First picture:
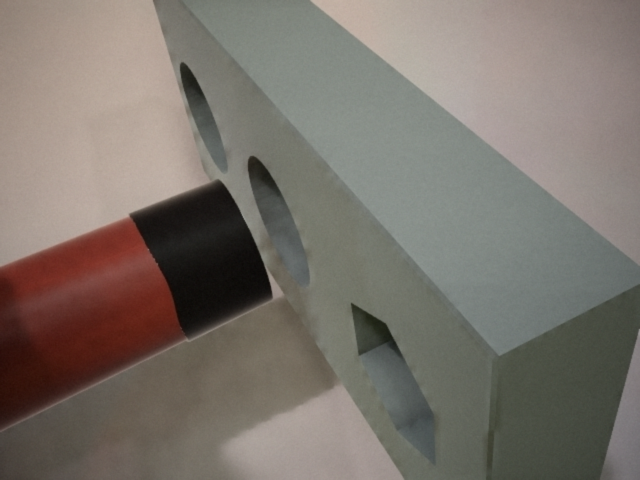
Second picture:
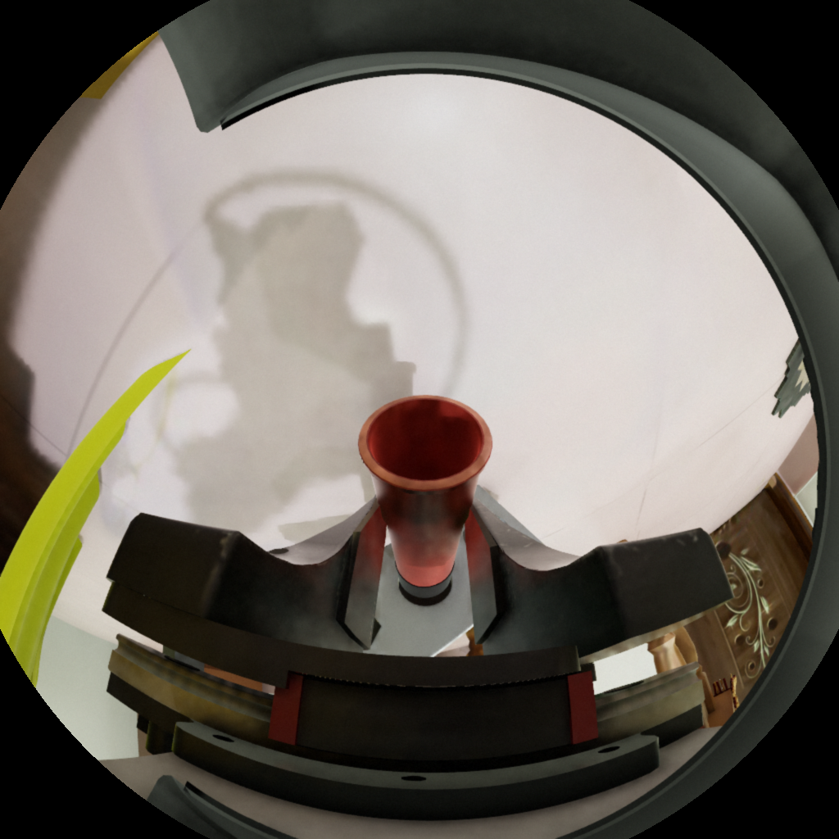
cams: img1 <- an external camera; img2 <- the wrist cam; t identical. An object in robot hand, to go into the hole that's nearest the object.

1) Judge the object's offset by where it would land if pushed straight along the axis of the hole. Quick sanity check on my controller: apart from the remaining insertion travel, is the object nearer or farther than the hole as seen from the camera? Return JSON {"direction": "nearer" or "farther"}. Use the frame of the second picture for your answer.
{"direction": "farther"}
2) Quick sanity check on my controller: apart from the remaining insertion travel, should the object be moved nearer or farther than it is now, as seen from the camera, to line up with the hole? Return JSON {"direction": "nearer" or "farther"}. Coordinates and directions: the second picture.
{"direction": "nearer"}
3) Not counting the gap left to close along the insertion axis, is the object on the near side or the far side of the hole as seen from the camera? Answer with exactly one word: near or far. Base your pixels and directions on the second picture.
far
